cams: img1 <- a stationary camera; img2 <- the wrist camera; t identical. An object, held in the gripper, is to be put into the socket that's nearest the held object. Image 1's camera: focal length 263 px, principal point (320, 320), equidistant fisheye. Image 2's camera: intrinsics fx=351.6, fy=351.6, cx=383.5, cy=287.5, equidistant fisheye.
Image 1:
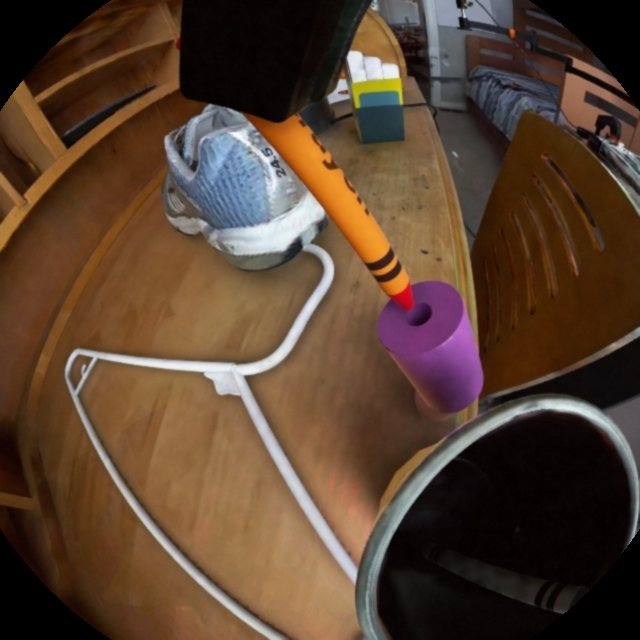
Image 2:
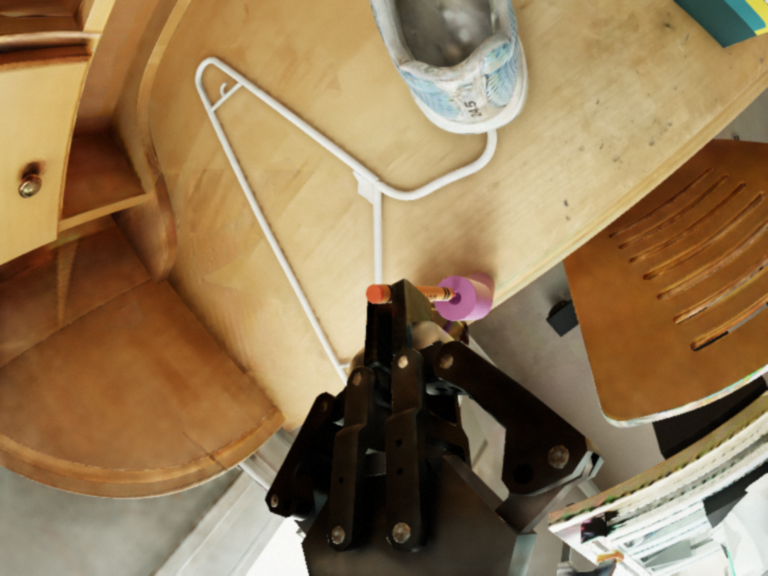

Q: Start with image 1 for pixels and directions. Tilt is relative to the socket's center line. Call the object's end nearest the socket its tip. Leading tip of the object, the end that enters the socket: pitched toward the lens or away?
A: Away

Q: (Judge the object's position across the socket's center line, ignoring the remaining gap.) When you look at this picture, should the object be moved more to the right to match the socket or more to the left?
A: right

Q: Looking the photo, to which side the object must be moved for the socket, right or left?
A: Right

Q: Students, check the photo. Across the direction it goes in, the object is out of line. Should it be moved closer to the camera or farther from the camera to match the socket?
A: Closer

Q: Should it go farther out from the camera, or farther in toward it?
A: Farther in toward the camera, 2.3 mm.
